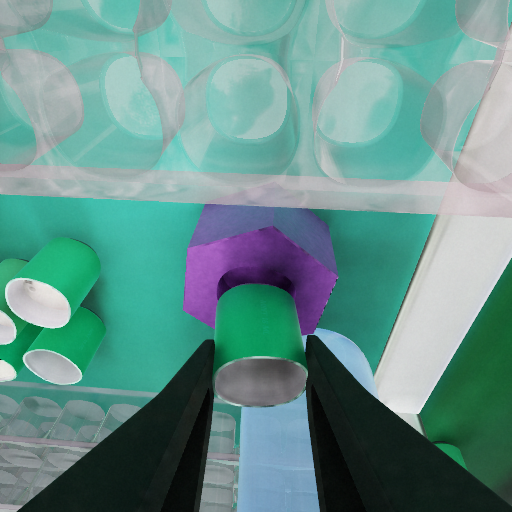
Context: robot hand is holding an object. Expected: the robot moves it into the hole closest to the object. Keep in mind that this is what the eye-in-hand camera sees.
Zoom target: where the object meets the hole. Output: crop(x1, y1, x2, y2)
crop(130, 200, 350, 420)
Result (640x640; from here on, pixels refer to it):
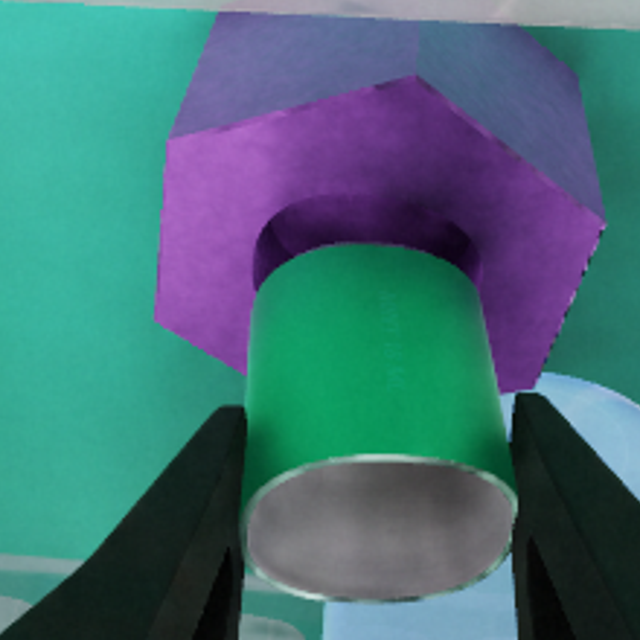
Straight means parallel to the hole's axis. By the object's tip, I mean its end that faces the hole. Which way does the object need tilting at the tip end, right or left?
Right
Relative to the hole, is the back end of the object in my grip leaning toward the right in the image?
Yes
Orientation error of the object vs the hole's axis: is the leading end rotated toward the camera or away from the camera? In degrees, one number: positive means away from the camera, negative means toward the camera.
0
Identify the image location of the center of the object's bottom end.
(364, 300)
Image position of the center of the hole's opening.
(365, 277)
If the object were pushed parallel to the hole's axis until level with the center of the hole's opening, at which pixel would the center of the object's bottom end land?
(365, 286)
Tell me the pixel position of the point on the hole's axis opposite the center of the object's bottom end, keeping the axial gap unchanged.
(364, 291)
